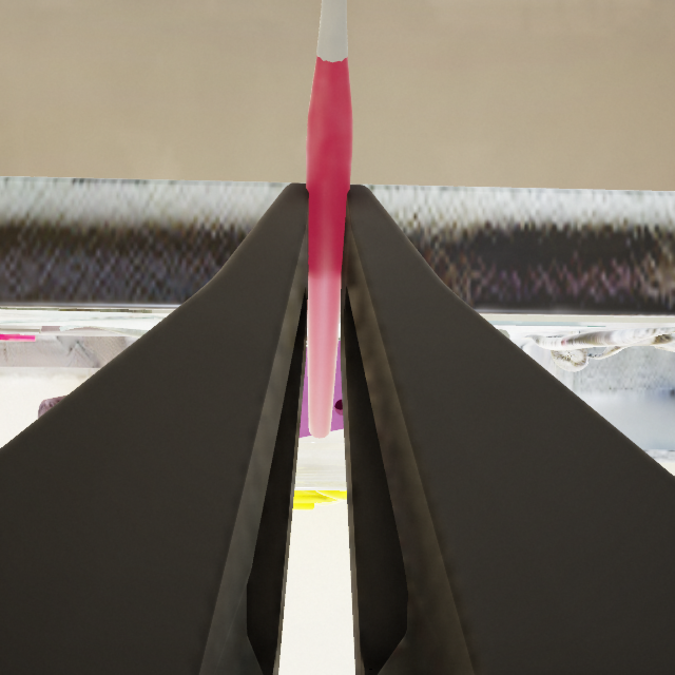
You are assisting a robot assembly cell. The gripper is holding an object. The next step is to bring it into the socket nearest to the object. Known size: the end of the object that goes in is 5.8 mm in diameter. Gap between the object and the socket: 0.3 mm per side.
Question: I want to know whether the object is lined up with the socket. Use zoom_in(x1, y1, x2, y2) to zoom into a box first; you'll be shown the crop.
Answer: zoom_in(230, 370, 370, 510)
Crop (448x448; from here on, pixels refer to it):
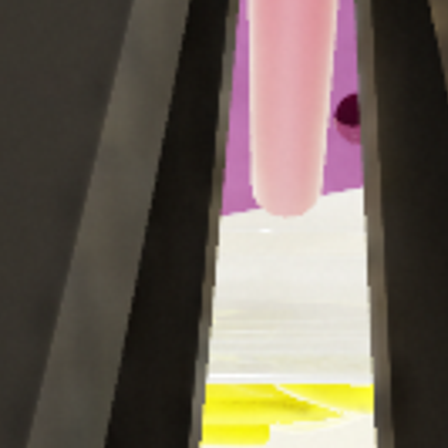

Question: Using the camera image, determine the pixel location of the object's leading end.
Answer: (286, 190)

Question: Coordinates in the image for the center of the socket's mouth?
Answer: (360, 118)

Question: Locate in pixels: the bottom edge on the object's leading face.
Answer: (287, 222)

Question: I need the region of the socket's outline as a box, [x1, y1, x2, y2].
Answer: [334, 91, 387, 145]

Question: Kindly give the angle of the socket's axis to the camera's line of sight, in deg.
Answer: 7°

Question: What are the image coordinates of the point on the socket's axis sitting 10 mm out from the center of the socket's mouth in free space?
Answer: (365, 127)

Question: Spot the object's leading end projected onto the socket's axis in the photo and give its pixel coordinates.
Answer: (409, 221)

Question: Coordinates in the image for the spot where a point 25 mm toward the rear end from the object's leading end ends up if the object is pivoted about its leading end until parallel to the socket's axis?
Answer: (290, 246)

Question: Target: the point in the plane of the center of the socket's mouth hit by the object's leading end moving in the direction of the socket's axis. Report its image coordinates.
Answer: (280, 97)

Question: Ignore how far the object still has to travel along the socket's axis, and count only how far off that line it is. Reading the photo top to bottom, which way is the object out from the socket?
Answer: Toward the top

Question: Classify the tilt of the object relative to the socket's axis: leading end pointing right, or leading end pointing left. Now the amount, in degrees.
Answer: 0°

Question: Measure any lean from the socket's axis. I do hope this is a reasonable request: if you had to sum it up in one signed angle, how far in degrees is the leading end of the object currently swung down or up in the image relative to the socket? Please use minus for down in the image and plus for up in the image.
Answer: -33°

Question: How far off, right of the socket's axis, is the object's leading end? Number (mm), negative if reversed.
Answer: -10
